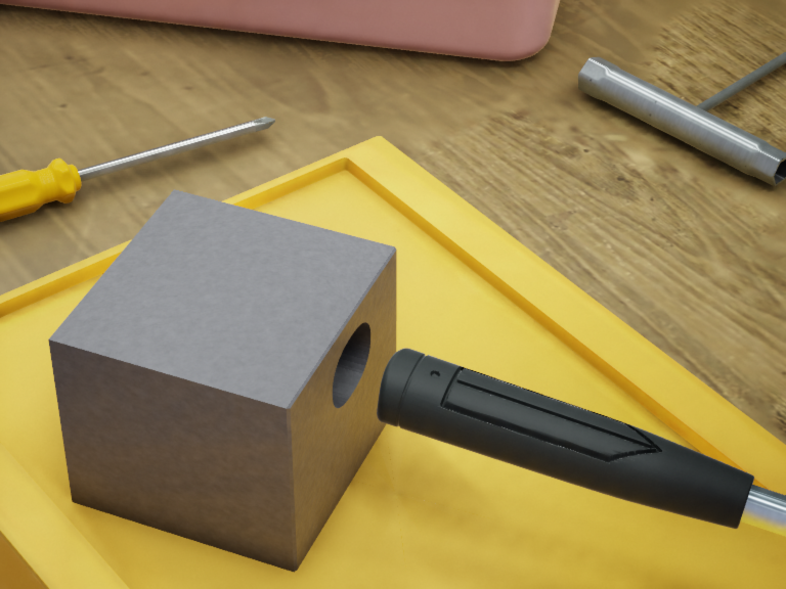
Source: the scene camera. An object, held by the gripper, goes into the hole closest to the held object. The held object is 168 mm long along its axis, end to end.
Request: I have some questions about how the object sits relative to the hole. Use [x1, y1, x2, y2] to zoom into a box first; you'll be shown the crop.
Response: [250, 130, 680, 560]
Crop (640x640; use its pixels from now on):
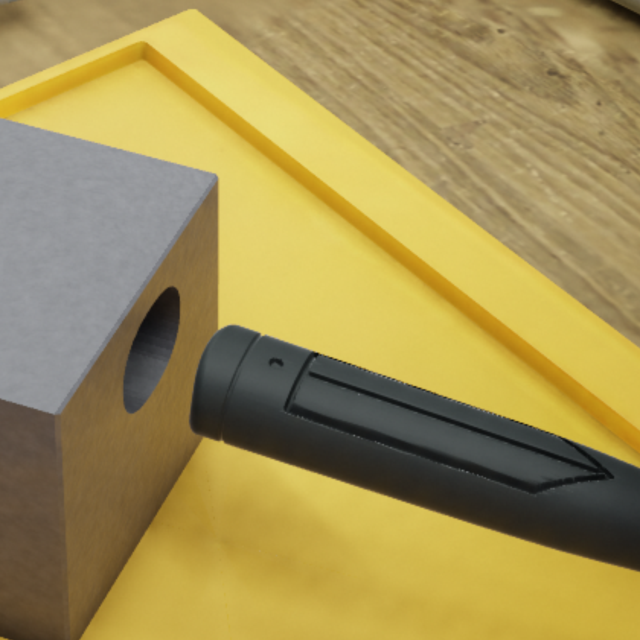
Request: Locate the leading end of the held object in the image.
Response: [202, 374]
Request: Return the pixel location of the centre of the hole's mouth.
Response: [152, 349]
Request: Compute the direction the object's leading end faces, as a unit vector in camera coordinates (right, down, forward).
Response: [-0.93, -0.31, 0.21]
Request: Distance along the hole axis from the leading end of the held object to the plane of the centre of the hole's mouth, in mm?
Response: 8.7 mm
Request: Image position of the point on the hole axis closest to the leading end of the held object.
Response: [205, 364]
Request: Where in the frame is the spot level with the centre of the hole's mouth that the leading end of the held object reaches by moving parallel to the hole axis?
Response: [148, 359]
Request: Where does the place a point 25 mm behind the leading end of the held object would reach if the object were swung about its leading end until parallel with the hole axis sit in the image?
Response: [359, 418]
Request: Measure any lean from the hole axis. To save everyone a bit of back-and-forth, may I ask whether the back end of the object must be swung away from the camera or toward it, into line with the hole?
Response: Toward
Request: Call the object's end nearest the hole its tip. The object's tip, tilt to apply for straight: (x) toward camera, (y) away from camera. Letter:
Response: y
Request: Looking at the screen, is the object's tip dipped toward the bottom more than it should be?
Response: No
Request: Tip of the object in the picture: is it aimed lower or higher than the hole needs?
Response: higher
